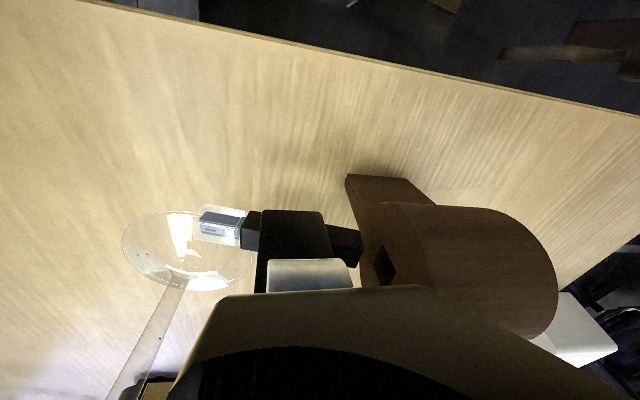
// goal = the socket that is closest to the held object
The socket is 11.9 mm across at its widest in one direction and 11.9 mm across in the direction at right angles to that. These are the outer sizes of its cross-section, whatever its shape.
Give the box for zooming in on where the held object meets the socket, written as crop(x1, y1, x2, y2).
crop(290, 180, 430, 320)
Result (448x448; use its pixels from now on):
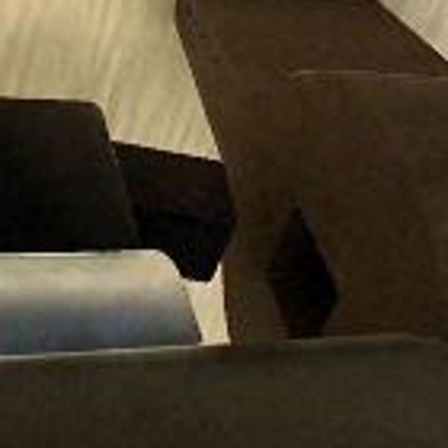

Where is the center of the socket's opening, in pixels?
(298, 282)

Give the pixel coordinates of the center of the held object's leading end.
(220, 221)

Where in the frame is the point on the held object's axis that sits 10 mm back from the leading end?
(140, 207)

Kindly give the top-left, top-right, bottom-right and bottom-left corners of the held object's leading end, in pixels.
(227, 158), (241, 224), (212, 288), (202, 220)

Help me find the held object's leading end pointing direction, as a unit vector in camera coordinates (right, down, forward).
[0.98, 0.19, 0.07]

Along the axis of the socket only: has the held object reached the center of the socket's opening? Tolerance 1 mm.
no

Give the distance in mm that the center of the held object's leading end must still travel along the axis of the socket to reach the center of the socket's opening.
5 mm

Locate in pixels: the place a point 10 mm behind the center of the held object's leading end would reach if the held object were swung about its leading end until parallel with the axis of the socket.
(140, 220)

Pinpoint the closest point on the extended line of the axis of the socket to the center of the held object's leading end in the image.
(253, 282)

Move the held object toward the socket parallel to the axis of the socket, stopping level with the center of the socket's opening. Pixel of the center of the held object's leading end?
(259, 222)

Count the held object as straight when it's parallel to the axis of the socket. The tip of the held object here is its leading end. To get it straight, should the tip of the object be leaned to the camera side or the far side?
Lean it 4° to the far side.

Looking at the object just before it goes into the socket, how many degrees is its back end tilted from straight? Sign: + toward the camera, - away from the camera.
-4°

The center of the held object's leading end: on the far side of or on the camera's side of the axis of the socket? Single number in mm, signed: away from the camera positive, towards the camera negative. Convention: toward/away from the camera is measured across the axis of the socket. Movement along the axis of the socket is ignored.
9

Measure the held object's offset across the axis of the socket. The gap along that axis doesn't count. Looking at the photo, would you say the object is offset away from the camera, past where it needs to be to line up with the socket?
Yes

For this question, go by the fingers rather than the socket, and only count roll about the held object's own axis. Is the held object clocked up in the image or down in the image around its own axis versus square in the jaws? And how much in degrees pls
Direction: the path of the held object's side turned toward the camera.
up, 2°

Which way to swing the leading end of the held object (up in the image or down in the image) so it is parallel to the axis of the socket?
up
